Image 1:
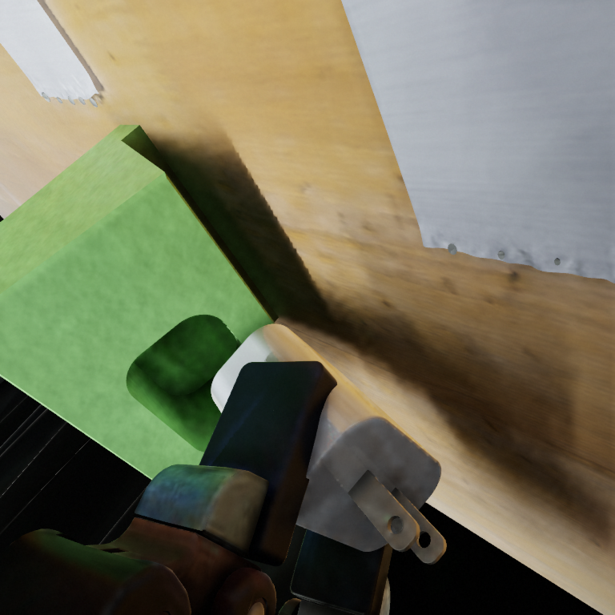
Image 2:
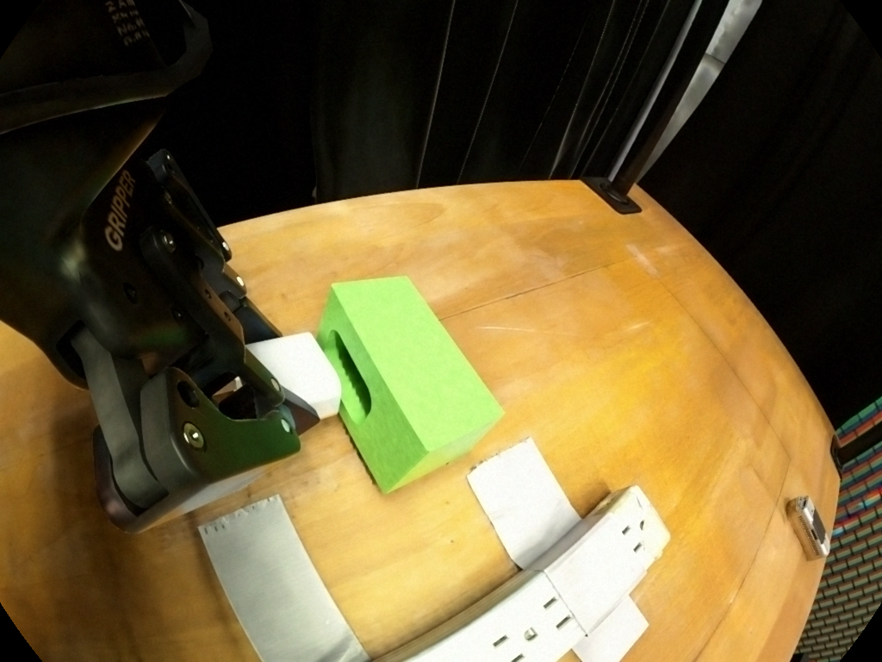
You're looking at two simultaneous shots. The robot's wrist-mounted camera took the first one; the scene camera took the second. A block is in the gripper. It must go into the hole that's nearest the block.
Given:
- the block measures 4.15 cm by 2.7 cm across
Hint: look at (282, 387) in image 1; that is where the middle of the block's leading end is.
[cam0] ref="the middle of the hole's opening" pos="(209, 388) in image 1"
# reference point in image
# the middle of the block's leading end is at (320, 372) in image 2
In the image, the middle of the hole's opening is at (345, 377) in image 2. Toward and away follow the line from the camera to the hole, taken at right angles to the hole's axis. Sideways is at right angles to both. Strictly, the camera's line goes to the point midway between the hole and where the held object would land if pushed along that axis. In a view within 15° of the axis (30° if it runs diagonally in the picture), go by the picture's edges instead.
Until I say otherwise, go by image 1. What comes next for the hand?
Twist the block 11.1° clockwise, as seen from its rear end. Move the block 16 mm to the left and 13 mm toward the viewer. Then slide it straight in.
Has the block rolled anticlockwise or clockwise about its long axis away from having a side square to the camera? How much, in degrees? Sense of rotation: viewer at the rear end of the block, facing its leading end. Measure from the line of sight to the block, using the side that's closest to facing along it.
9.8° anticlockwise
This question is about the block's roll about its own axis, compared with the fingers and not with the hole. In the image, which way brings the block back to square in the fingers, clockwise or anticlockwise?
clockwise
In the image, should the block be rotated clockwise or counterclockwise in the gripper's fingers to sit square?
clockwise
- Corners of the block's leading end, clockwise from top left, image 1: (269, 312), (352, 381), (294, 449), (197, 393)
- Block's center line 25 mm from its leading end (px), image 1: (331, 442)
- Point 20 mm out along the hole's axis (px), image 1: (240, 436)
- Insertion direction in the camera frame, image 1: [-0.51, -0.42, 0.76]
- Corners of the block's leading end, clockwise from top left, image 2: (306, 325), (343, 383), (337, 421), (302, 364)
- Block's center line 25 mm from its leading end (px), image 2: (273, 385)
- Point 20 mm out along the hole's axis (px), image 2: (303, 388)
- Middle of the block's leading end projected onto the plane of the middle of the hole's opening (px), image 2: (326, 371)
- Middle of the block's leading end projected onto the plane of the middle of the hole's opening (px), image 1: (277, 381)
